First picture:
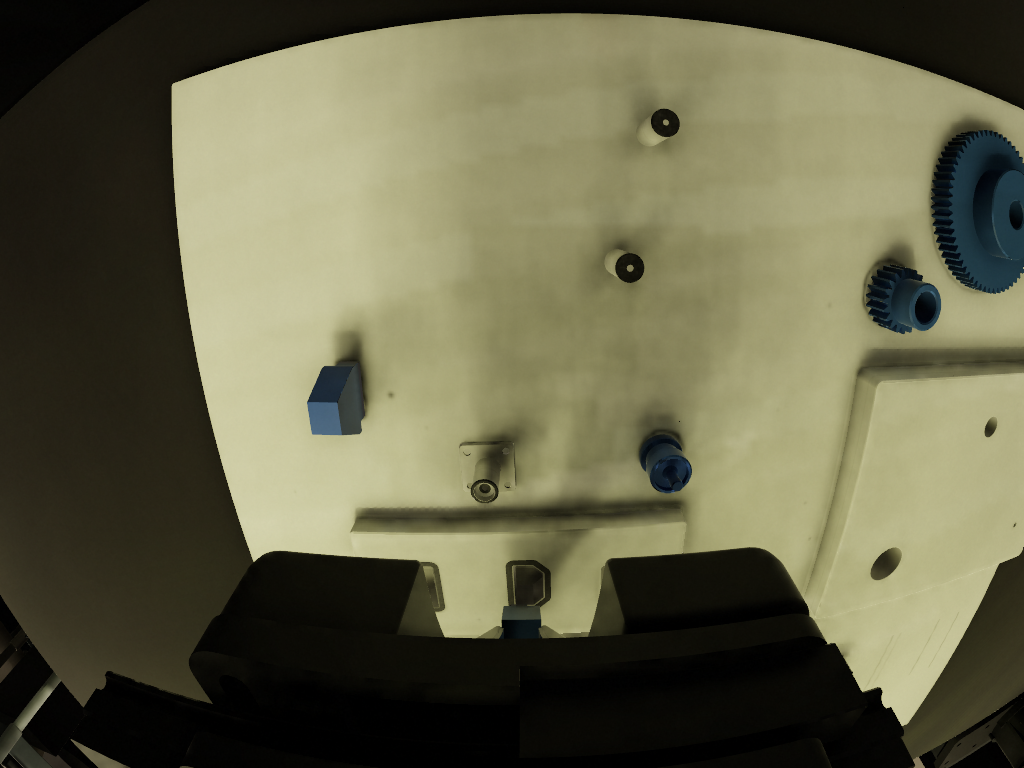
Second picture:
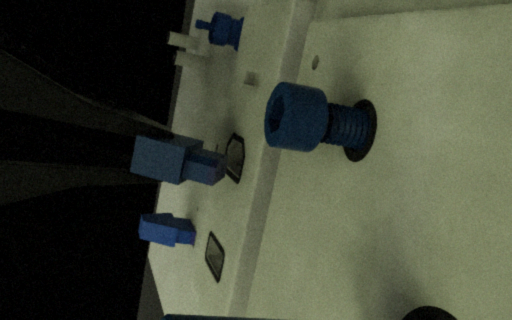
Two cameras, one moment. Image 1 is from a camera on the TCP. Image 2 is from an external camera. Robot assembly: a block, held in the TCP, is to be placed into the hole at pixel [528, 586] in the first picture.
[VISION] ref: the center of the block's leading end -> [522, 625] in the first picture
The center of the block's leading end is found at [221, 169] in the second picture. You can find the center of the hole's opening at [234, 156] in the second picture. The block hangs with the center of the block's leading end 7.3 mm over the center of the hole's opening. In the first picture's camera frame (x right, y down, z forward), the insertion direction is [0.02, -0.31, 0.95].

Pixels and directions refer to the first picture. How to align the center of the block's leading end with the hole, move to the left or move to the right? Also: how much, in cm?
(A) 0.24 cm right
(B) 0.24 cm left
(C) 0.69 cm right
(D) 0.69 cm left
A
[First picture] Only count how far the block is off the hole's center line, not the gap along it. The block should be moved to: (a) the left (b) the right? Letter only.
b
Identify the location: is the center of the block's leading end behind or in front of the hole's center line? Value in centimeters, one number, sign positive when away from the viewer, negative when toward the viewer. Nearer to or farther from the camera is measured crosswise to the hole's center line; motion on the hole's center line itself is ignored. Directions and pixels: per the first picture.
1.29
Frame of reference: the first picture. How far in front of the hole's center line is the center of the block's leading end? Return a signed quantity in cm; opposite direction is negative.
-1.29
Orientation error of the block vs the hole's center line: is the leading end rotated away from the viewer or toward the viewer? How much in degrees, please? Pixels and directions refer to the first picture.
28° away
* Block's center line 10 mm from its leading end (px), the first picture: [521, 634]
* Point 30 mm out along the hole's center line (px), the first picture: [529, 648]
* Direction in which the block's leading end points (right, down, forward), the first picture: [0.02, 0.17, 0.99]
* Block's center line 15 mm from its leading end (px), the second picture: [178, 158]
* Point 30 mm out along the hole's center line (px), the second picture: [149, 143]
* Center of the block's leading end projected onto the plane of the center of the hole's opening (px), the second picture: [242, 172]
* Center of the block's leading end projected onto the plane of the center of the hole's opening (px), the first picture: [522, 612]
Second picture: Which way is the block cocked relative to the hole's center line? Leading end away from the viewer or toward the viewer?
Toward
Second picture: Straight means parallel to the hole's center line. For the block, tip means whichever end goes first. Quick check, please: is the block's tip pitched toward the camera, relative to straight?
Yes
